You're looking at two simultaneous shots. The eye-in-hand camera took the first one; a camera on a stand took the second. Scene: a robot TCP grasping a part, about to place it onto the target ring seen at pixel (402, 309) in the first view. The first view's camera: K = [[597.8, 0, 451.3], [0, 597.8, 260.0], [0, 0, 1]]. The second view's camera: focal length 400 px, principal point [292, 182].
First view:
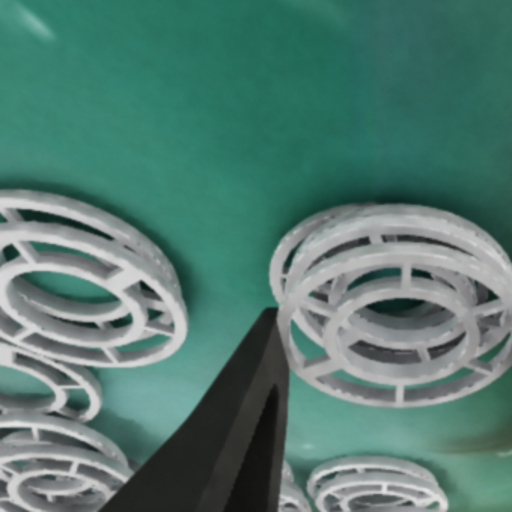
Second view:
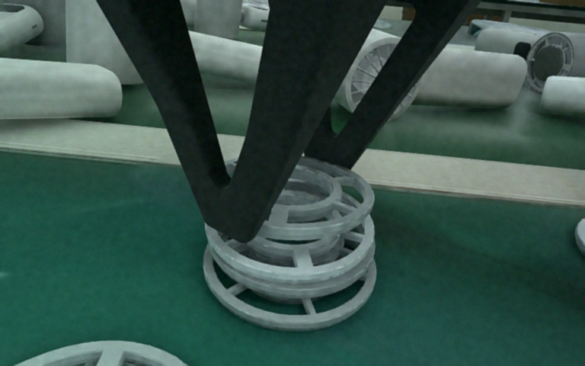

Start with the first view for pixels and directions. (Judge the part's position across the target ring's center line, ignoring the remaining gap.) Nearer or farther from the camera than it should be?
nearer
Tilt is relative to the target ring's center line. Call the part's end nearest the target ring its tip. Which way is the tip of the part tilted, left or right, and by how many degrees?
Left, 3.1 degrees
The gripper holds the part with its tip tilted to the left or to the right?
The tip is tilted to the left.
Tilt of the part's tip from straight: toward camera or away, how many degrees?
Away, 3.0°
